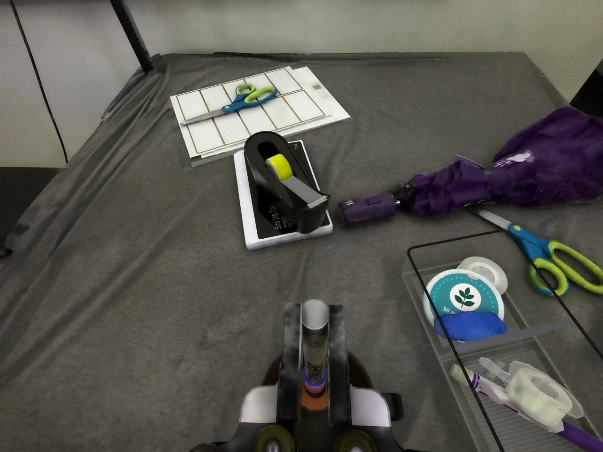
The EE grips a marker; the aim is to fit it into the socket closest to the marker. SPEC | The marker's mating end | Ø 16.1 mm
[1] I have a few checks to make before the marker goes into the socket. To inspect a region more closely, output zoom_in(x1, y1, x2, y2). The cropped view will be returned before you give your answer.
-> zoom_in(270, 320, 370, 420)
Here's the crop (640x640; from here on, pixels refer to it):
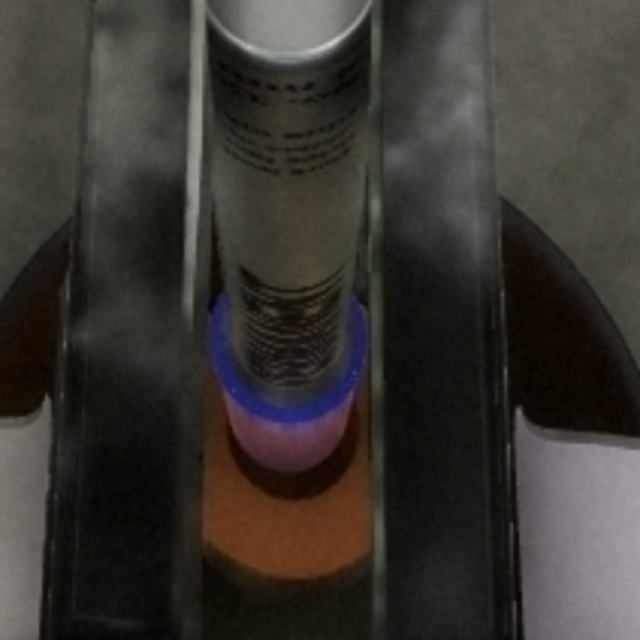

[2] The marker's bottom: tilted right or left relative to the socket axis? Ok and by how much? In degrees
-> 0°

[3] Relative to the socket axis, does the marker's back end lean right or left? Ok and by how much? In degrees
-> 0°

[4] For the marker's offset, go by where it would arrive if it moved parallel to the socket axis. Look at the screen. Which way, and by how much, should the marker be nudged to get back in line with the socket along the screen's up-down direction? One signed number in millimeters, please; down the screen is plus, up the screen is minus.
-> +2 mm

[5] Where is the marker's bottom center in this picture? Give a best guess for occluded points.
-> [288, 404]

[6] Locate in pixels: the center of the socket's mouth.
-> [292, 423]

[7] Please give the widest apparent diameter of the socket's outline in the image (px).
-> 151 px

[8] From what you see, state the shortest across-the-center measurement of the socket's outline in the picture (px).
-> 134 px

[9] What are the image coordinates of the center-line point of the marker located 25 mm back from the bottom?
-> [288, 370]

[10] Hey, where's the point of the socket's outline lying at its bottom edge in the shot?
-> [294, 500]

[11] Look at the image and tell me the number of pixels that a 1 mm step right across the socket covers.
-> 7.7

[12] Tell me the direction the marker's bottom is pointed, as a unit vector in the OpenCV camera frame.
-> [0.04, 0.59, 0.81]

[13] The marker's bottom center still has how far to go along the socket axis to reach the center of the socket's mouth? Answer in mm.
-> Unclear when looking along the axis: probably 0 to 27 mm. A side view would help.

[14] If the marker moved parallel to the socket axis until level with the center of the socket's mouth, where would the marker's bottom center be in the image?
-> [288, 406]
